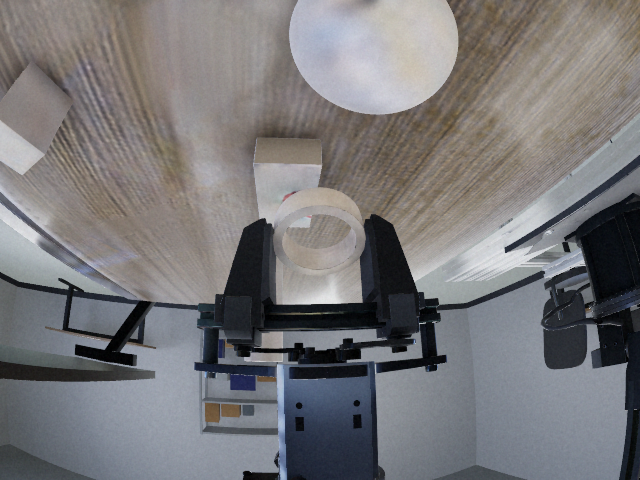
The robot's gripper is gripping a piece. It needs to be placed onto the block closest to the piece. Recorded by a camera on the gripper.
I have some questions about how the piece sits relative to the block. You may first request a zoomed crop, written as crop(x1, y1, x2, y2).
crop(210, 40, 450, 280)
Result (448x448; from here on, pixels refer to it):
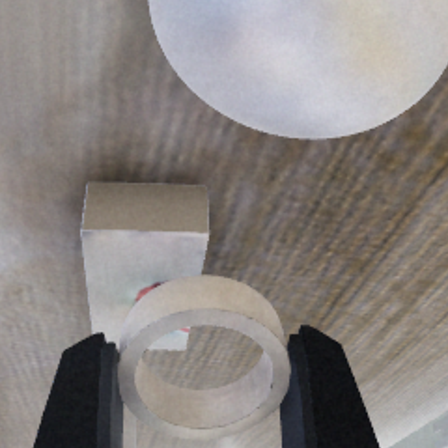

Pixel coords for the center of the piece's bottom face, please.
(201, 343)

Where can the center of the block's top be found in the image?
(141, 300)

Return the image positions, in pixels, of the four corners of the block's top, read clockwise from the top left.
(79, 230), (210, 234), (186, 351), (94, 348)

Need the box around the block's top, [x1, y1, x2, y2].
[79, 230, 210, 351]

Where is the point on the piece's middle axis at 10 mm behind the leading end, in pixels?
(203, 368)

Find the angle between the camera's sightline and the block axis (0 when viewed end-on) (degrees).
59°

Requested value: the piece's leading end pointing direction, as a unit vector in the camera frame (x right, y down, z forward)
[-0.04, -0.66, 0.75]

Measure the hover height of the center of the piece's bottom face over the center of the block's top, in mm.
13 mm

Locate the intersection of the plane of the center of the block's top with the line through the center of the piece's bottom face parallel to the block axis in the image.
(200, 299)

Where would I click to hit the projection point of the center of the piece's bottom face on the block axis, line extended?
(140, 344)

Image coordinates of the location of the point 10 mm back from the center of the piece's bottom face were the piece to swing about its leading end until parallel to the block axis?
(202, 378)

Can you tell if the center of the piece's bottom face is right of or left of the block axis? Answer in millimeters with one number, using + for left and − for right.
-16

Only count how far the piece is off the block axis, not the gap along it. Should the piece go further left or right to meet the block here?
left

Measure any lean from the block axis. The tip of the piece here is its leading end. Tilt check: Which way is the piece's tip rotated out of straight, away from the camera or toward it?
The tip is rotated 25° away from the camera.
